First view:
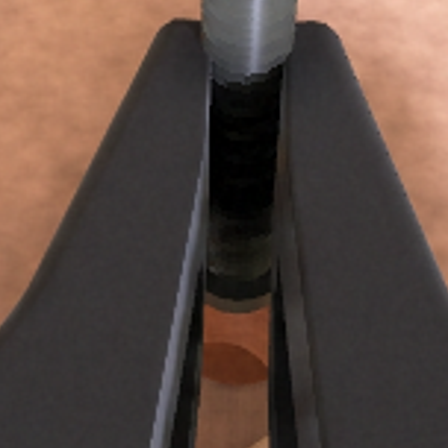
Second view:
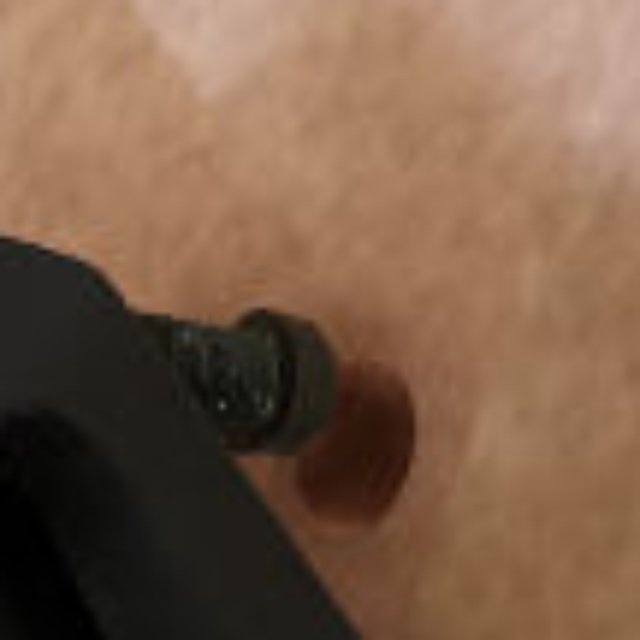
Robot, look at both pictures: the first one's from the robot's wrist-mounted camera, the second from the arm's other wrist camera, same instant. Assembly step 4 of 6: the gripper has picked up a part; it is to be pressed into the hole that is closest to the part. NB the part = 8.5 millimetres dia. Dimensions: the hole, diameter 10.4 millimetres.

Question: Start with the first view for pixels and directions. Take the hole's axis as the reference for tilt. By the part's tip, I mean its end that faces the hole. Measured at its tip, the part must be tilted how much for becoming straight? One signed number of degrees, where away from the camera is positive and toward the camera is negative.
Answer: -2°
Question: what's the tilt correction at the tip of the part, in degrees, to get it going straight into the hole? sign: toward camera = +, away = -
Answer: +2°
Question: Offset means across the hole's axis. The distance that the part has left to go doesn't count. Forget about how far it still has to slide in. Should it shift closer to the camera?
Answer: Yes
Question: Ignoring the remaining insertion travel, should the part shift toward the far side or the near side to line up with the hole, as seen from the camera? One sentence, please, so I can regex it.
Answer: It should shift toward the near side.
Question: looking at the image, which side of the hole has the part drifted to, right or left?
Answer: left
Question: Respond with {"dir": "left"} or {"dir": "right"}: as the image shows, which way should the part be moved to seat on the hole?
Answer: {"dir": "right"}
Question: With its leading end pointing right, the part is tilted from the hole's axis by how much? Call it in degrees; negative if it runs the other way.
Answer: 5
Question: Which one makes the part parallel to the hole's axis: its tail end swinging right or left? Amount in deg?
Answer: Right, 5 degrees
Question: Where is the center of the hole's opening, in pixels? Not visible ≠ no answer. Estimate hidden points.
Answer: (235, 326)
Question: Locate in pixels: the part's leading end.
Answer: (237, 274)
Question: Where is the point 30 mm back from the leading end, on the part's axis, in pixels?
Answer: (246, 66)
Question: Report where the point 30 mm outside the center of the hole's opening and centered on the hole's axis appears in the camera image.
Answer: (284, 129)
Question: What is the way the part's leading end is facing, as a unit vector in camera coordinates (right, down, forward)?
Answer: [0.01, 0.43, 0.90]
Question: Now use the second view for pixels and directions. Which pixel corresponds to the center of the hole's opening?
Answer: (354, 446)
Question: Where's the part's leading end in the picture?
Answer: (307, 391)
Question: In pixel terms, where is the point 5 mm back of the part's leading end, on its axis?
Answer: (238, 379)
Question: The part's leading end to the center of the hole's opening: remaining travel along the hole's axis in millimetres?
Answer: 2.2 mm
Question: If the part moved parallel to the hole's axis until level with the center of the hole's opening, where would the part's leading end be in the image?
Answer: (336, 398)
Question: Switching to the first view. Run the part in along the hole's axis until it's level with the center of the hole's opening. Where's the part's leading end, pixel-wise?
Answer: (234, 287)
